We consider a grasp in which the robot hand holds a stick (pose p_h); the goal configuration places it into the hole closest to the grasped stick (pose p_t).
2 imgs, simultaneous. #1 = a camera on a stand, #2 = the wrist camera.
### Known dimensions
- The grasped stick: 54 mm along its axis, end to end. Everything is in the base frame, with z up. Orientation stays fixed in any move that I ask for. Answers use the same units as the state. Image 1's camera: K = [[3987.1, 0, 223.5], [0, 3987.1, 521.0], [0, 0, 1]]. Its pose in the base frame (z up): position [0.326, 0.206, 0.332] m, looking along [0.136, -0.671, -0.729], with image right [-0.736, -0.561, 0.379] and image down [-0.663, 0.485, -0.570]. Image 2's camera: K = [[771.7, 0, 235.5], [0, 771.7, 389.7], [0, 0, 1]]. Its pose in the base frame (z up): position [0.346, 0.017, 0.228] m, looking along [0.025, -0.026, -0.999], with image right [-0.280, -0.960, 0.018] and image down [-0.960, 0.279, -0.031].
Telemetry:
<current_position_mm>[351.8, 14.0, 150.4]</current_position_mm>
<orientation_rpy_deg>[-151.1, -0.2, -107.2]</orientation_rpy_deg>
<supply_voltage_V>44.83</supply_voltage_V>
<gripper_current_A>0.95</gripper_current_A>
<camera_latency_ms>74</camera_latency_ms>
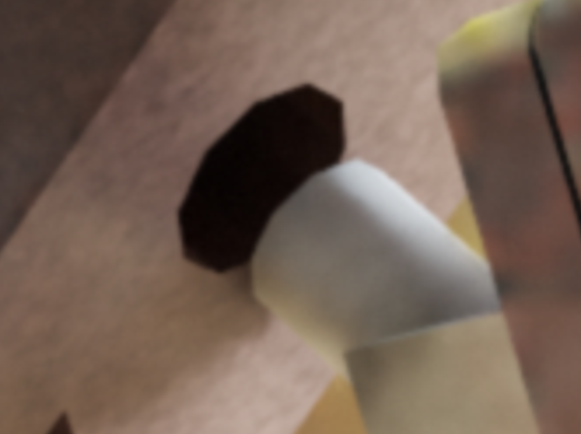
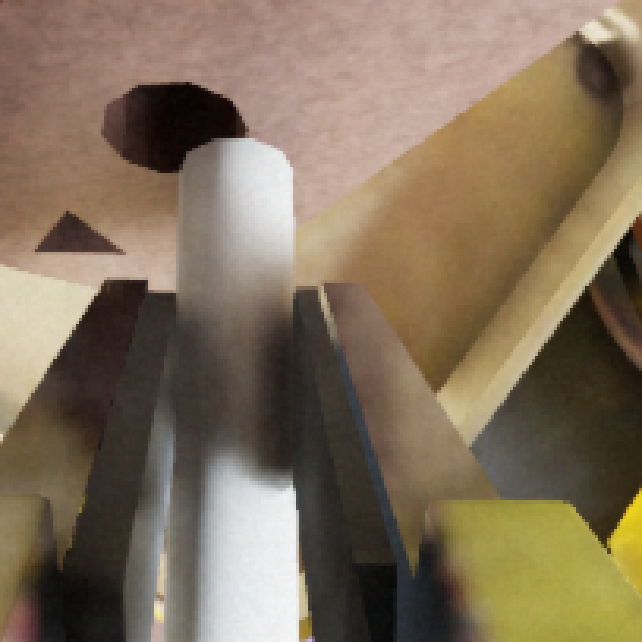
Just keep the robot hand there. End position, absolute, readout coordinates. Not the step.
[351.8, 14.0, 150.4]

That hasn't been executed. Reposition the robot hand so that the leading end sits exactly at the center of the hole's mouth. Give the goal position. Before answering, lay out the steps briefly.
Now at [351.8, 14.0, 150.4]
Move by [4.0, 5.5, 5.5]
x: 351.8 + 4.0 = 355.8
y: 14.0 + 5.5 = 19.5
z: 150.4 + 5.5 = 155.9
Answer: [355.8, 19.5, 155.9]
